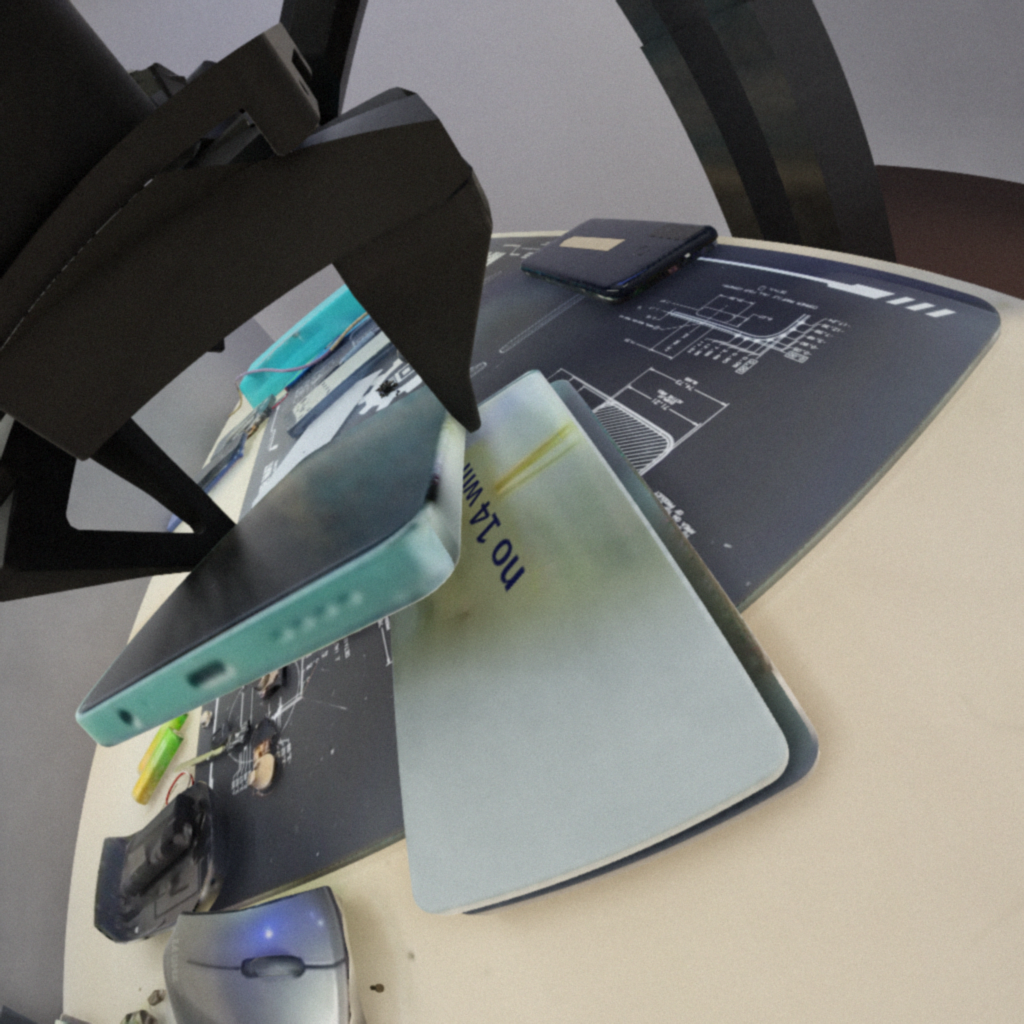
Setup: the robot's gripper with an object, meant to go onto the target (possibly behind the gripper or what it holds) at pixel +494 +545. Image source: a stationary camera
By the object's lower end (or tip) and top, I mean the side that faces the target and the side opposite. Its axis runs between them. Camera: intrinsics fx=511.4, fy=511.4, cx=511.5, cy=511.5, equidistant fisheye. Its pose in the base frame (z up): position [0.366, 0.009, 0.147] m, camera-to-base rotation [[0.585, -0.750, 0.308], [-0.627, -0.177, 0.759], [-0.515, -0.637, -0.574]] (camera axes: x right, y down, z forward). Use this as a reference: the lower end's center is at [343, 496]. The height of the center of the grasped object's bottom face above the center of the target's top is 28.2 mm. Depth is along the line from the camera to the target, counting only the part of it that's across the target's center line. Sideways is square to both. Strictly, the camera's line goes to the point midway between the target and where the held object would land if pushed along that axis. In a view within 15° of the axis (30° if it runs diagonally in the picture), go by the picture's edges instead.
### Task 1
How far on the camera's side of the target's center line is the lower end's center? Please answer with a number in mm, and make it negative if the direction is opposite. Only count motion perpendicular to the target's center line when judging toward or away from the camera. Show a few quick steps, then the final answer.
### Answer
Lower end at [343, 496], target at [494, 545]
Gap along the axis ≈ 28.2 mm
Pushed straight on, it lands at [406, 556]
Its miss has a component of 54.6 px away from the camera
Scale that way ≈ 1.95 px/mm
Offset = 54.6 / 1.95 = 28.0 mm
So: -28.0

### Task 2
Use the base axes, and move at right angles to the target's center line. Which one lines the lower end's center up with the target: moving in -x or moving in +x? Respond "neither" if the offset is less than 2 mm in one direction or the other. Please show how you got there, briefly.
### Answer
Move right ≈ 19.9 mm, along [0.98, -0.21, 0.00]
Move away from the camera ≈ -28.0 mm, along [0.21, 0.98, 0.00]
x: 19.9 × 0.98 + -28.0 × 0.21 = 13.6 mm
So: +x

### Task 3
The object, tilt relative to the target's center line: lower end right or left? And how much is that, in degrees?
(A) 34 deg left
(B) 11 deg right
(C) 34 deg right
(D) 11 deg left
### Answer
D

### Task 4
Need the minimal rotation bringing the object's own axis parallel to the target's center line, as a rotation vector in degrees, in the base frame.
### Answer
[9, -13, 0]

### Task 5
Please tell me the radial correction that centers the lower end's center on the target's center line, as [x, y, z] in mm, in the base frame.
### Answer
[13.7, -31.6, 0.0]

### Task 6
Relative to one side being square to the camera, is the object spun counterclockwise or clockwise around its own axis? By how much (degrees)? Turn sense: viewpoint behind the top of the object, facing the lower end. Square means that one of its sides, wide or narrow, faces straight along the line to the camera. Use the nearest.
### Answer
23 deg clockwise

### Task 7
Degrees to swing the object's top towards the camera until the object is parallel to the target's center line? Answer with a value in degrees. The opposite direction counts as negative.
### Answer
11

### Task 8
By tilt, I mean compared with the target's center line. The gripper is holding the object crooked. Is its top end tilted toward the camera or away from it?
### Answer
away
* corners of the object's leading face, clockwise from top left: [315, 471], [471, 383], [465, 597], [97, 756]
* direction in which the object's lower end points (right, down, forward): [0.45, 0.81, 0.37]
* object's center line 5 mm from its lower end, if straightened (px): [332, 484]
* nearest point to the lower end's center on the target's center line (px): [429, 472]
